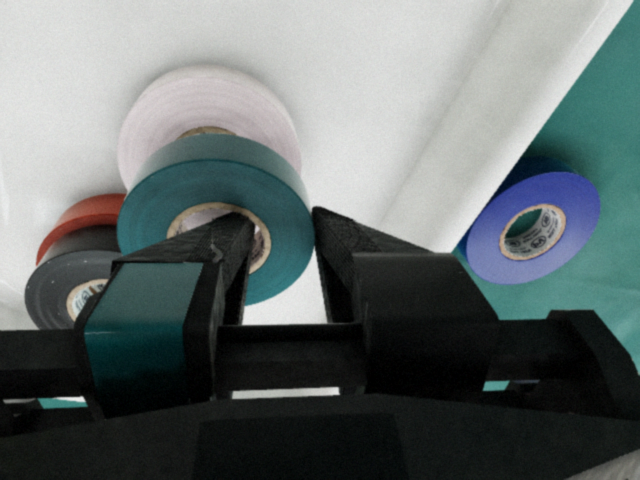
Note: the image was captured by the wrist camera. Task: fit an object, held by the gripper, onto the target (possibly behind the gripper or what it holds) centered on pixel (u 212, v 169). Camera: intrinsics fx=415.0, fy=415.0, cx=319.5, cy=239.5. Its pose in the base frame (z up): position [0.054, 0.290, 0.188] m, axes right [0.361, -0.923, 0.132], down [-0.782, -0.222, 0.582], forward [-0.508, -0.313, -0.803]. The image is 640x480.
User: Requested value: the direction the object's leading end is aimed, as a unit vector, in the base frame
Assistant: [0.06, 0.01, -1.00]
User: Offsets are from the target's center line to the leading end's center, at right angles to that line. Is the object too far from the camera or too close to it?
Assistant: Too far from the camera, by 9 mm.
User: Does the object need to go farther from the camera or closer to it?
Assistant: Closer to the camera, by 9 mm.
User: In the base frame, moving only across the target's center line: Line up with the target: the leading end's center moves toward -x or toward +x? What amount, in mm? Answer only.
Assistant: 8 mm +x
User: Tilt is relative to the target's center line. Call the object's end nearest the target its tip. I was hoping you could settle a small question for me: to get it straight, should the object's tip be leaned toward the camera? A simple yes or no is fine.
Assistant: No
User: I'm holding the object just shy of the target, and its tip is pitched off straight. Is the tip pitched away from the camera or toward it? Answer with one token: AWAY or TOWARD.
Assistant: TOWARD
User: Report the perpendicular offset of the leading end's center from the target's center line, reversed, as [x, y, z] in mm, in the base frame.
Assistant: [8.1, 7.5, 0.0]
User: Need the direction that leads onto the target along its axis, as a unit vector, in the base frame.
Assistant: [0.00, 0.00, -1.00]
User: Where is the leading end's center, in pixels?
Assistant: (223, 214)
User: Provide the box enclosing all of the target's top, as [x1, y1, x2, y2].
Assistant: [116, 76, 301, 241]
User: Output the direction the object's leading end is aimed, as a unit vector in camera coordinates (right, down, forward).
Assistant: [-0.12, -0.63, 0.76]
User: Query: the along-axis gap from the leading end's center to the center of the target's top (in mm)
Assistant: 20
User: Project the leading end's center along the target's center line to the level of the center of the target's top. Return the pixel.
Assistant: (225, 189)
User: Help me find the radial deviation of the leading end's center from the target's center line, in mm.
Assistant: 11
